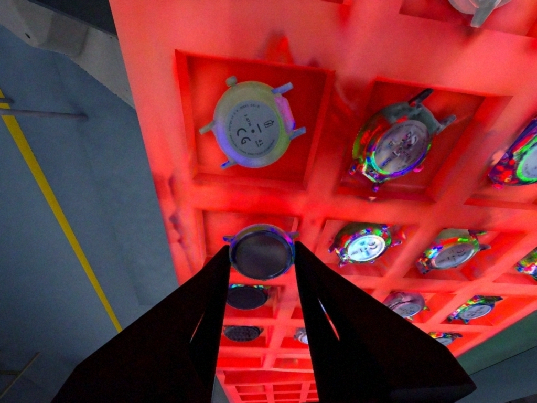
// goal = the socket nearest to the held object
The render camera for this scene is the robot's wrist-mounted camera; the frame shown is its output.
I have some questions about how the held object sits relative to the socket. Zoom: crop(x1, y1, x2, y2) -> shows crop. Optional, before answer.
crop(170, 140, 400, 370)
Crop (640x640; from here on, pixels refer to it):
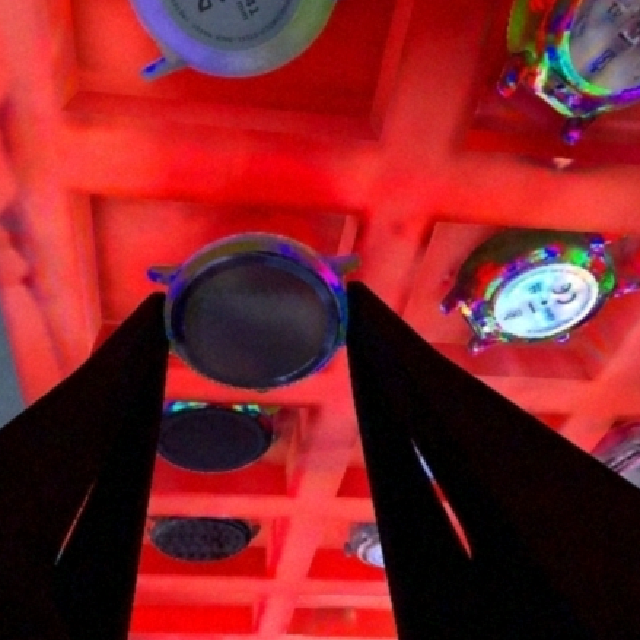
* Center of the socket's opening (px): [212, 291]
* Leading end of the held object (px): [257, 295]
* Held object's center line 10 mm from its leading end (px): [256, 323]
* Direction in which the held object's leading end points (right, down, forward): [-0.02, -0.38, 0.92]
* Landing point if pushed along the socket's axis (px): [257, 279]
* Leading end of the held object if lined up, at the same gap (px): [210, 307]
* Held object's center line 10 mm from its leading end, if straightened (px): [256, 327]

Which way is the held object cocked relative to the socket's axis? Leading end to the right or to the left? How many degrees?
1° right

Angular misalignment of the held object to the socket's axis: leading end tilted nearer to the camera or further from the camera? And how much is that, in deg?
8° further

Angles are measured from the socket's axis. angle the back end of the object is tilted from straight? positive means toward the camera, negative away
+8°

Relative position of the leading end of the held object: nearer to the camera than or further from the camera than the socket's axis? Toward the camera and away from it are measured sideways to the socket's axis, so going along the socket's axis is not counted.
Nearer

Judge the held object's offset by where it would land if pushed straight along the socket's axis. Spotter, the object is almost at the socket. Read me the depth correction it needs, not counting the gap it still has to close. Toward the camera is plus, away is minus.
-5 mm
